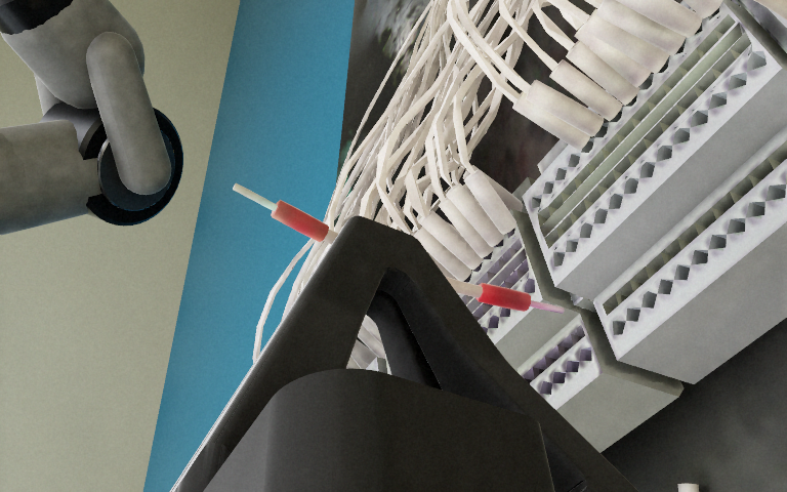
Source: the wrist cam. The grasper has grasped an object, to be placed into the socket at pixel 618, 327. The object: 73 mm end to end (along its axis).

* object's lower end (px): x=562, y=311
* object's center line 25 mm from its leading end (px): x=462, y=274
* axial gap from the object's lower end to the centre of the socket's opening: 22 mm
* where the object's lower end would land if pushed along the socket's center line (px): x=637, y=336
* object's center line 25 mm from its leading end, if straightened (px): x=467, y=278
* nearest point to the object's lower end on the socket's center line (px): x=544, y=302
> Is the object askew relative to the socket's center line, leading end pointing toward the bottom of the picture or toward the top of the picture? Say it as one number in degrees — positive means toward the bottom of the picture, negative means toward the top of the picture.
1
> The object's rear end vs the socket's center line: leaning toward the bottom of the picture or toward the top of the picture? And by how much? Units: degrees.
up, 1°
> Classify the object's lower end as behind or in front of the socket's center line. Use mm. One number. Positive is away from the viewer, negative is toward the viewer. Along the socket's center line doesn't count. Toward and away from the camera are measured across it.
-7
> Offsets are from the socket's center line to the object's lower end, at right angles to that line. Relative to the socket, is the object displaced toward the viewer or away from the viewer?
Toward the viewer
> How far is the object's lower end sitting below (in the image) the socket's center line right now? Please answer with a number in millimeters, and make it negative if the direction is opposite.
0
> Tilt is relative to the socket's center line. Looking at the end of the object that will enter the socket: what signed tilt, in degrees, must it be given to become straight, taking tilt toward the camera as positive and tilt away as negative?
-5°
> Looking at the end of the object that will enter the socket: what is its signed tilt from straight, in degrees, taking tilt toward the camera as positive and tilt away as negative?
5°
